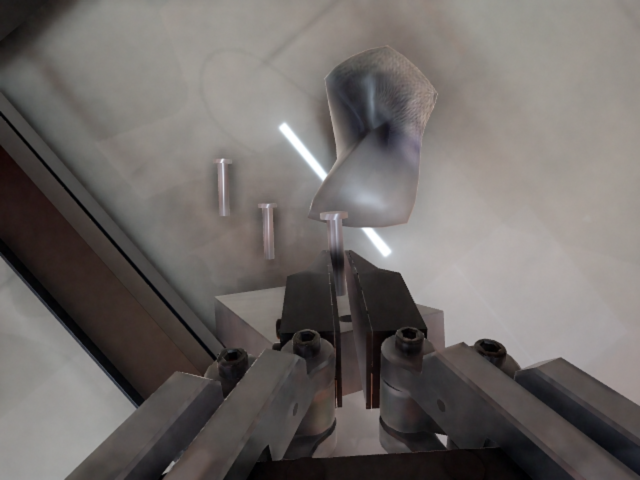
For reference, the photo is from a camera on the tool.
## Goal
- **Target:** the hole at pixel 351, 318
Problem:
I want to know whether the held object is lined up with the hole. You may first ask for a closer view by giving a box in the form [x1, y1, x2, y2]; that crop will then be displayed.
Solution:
[280, 220, 410, 350]
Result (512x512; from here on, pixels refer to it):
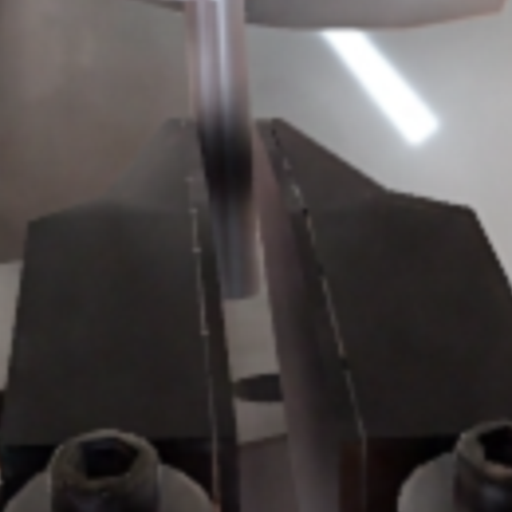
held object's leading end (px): (232, 291)
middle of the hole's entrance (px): (281, 387)
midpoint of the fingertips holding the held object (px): (222, 139)
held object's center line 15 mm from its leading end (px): (222, 133)
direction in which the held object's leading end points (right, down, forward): [0.07, 0.98, 0.16]
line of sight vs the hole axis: 75°
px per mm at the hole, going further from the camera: 3.1
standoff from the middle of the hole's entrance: 6.7 mm
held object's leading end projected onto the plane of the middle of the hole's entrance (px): (236, 362)
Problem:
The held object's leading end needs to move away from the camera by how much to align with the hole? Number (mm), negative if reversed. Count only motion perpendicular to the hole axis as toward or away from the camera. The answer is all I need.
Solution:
-9.5
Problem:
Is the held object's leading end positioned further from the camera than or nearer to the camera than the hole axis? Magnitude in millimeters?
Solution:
further, 9.5 mm
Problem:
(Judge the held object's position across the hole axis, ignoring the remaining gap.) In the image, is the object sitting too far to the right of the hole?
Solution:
No
